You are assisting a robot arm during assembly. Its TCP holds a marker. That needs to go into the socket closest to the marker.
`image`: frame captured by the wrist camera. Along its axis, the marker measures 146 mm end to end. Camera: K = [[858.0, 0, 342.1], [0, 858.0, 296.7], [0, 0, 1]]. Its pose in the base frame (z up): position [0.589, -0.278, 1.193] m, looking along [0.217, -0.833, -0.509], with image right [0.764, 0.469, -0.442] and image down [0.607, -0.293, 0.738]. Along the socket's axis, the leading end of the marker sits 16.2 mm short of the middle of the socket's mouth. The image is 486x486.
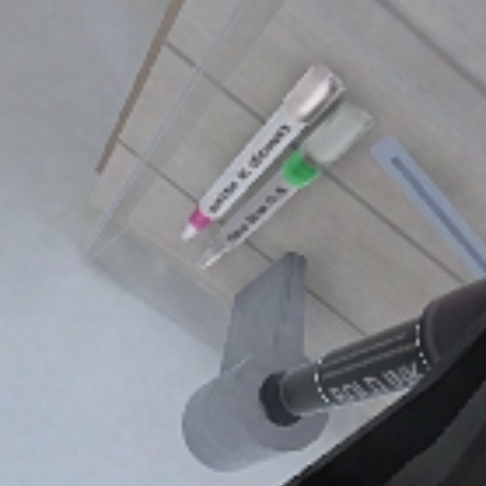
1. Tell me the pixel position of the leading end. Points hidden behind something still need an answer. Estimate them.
(296, 392)
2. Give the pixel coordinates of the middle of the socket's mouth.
(283, 398)
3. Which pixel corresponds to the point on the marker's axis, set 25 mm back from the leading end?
(329, 381)
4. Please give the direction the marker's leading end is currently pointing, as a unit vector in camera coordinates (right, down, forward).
[-0.43, 0.23, 0.87]
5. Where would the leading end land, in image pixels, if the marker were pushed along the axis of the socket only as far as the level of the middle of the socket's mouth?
(275, 402)
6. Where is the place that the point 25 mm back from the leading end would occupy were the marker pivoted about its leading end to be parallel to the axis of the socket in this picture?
(332, 375)
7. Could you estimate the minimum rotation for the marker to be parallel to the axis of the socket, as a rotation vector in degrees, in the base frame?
[-5, 0, 0]
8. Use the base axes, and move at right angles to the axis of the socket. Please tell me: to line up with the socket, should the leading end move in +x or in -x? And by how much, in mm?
+x, 1.6 mm
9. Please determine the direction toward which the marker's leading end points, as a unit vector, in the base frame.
[0.00, -1.00, -0.08]
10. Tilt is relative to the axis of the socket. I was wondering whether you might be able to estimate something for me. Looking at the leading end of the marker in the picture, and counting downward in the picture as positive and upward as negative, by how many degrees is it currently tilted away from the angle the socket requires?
-2.4°
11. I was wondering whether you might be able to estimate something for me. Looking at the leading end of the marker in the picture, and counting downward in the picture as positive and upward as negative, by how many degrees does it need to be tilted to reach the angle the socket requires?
+2.4°
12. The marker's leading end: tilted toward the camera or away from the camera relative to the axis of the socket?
away
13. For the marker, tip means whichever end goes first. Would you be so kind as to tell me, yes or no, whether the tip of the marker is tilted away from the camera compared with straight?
Yes
